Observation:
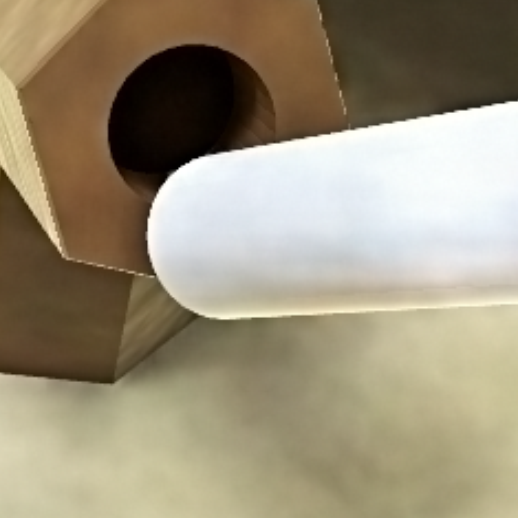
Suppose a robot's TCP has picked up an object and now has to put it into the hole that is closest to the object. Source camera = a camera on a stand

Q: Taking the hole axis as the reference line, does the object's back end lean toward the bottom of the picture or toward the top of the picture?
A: Up
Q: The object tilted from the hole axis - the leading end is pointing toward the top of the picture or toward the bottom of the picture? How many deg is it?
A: 14° down
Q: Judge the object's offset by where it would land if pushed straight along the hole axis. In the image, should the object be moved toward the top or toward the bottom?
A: Top
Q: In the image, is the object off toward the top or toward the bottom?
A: Bottom
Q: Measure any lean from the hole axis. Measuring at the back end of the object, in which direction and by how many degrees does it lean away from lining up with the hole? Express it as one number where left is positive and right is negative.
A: -13°
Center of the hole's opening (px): (192, 129)
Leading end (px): (218, 236)
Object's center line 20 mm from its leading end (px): (403, 215)
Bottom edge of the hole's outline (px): (193, 213)
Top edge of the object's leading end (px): (209, 155)
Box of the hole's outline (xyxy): [108, 44, 276, 212]
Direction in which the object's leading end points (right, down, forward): [-0.45, 0.10, 0.89]
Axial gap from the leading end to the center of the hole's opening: 9 mm
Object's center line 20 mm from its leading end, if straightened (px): (311, 335)
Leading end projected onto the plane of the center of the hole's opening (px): (185, 200)
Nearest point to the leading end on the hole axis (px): (227, 161)
